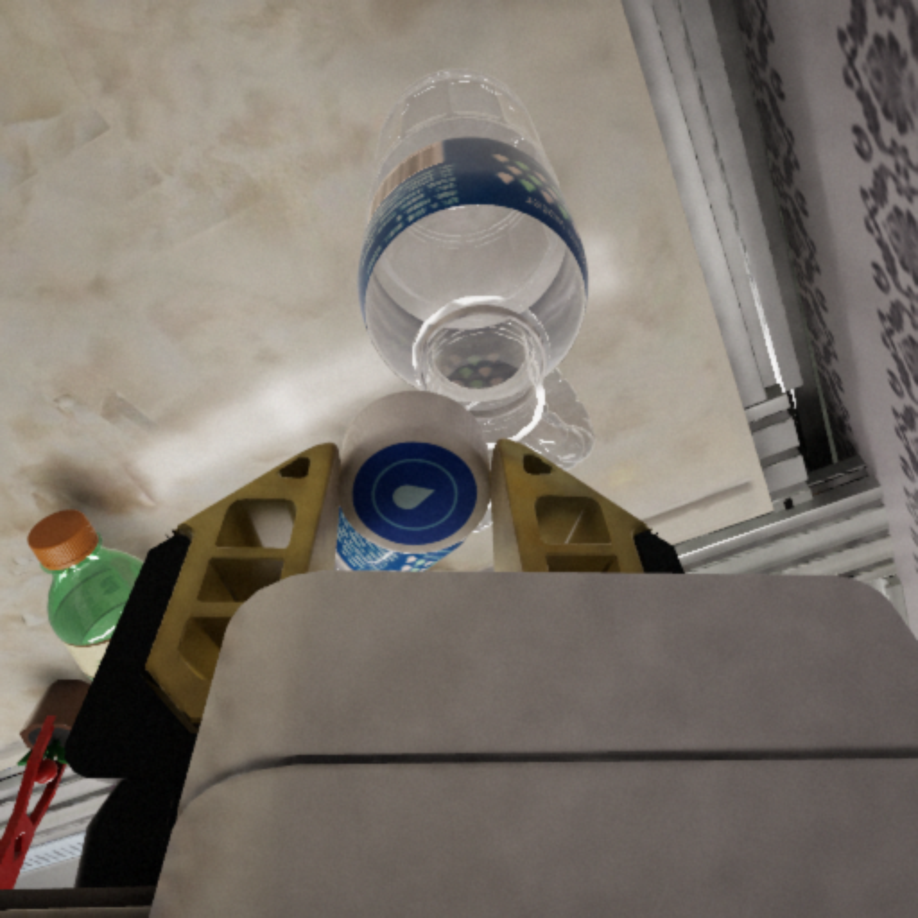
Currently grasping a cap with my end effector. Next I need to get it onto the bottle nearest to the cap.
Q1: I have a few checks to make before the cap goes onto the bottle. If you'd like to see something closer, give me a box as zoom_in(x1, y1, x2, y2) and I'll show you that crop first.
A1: zoom_in(140, 200, 550, 610)
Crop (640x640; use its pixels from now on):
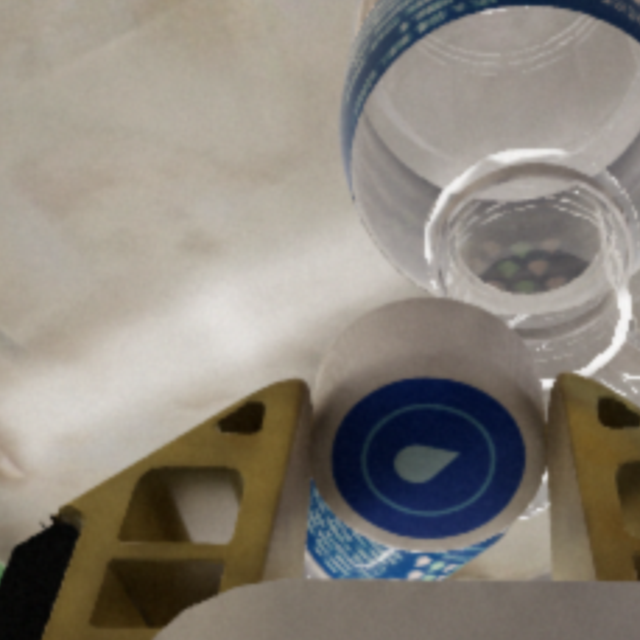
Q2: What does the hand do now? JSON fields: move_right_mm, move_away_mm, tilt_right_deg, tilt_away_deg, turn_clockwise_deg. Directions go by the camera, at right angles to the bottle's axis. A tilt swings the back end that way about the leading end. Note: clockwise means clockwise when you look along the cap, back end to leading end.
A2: {"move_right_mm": 15.9, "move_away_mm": -3.9, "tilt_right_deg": -1, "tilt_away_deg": 9, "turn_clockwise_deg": 0}
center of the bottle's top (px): [539, 318]
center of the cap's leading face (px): [429, 398]
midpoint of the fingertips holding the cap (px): [430, 389]
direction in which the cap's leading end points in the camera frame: [-0.05, -0.52, 0.86]
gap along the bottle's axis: 12 mm
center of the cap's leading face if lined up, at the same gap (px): [545, 370]
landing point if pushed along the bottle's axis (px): [429, 346]
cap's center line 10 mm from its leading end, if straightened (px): [428, 448]
